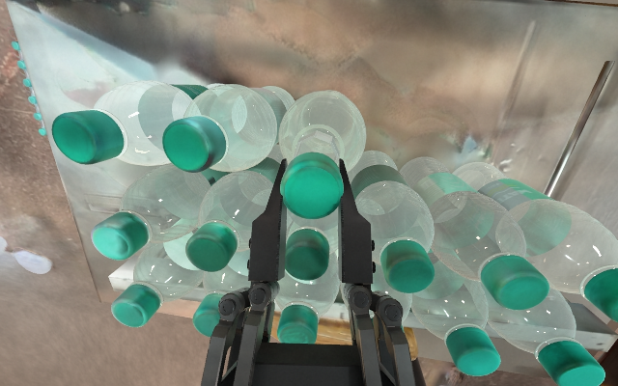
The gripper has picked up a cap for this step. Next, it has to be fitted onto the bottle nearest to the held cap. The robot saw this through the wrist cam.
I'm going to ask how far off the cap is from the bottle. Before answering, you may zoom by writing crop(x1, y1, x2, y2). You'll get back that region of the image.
crop(250, 100, 370, 220)
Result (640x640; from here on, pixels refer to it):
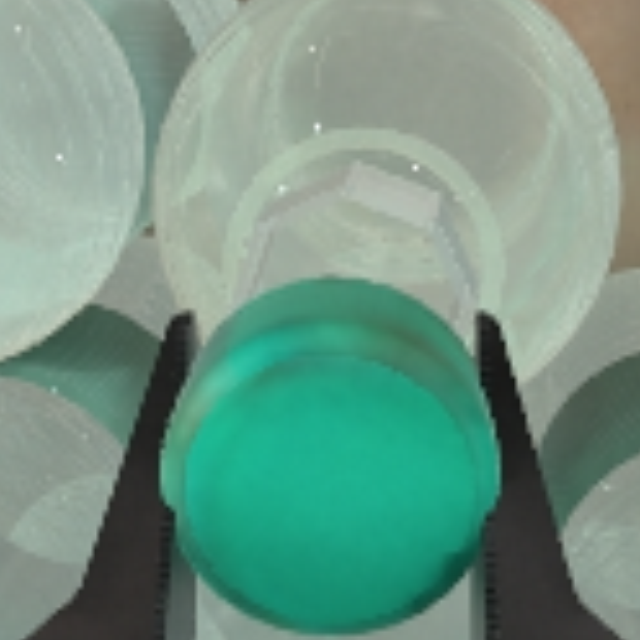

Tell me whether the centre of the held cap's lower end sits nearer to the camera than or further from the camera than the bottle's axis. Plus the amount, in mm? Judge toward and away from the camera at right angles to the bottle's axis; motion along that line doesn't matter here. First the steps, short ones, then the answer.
Leading end at (334, 426), bottle at (350, 310)
Gap along the axis ≈ 7.0 mm
Pushed straight on, it lands at (340, 403)
Its miss has a component of 93.1 px further from the camera
Scale that way ≈ 9.27 px/mm
Offset = 93.1 / 9.27 = 10.0 mm
Answer: Further, 10.0 mm

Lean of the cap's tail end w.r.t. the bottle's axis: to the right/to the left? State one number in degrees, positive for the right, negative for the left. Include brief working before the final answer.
Leading end at (334, 426)
10 mm back along its center line: (331, 462)
If it were straight, that would be at (325, 462)
The difference has a component of 6.1 px to the right
At about 10.71 px/mm, that's 6.1 / 10.71 = 0.6 mm
Its tail end leans asin(0.6 / 10) = 3° that way, so its leading end points to the left
Answer: 3

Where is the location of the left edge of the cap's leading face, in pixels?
(184, 387)

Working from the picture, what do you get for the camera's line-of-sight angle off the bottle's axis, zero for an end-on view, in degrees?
15°

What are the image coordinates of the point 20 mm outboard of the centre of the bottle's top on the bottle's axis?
(333, 368)

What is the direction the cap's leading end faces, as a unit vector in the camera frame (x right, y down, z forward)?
[0.04, -0.39, 0.92]
